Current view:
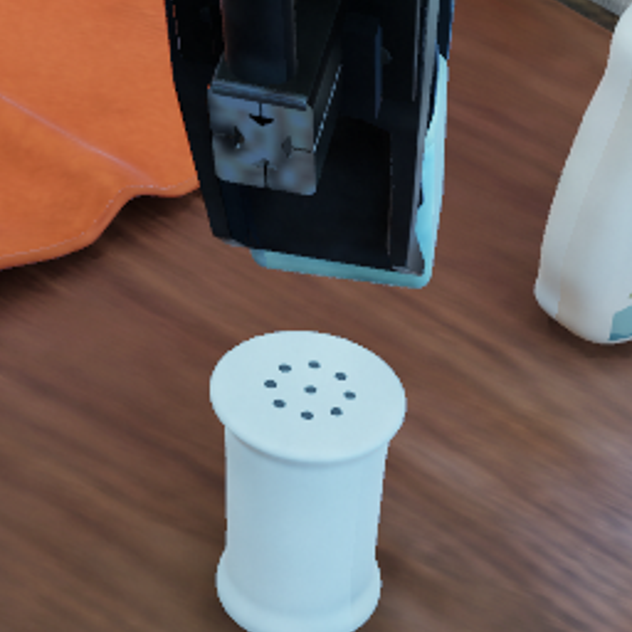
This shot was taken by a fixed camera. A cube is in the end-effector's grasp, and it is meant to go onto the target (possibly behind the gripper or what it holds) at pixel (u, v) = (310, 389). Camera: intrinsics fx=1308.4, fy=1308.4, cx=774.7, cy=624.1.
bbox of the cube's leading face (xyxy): [249, 169, 442, 296]
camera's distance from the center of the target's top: 22.5 cm
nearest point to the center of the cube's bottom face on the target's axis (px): (317, 262)
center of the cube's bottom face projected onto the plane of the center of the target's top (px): (341, 357)
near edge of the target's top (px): (305, 455)

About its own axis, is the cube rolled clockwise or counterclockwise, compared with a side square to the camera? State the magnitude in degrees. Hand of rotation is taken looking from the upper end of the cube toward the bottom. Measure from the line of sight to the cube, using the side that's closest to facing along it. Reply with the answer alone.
8° clockwise
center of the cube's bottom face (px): (351, 231)

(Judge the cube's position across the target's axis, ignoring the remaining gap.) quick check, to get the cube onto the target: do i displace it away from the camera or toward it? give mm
toward the camera, 8.5 mm

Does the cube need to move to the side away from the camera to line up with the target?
No
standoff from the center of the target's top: 24.9 mm

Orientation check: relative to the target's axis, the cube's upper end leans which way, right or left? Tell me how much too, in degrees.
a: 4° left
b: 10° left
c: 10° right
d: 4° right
a

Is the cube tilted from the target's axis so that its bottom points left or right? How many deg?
4° right
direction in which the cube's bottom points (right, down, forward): [-0.23, 0.60, 0.77]
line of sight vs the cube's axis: 53°
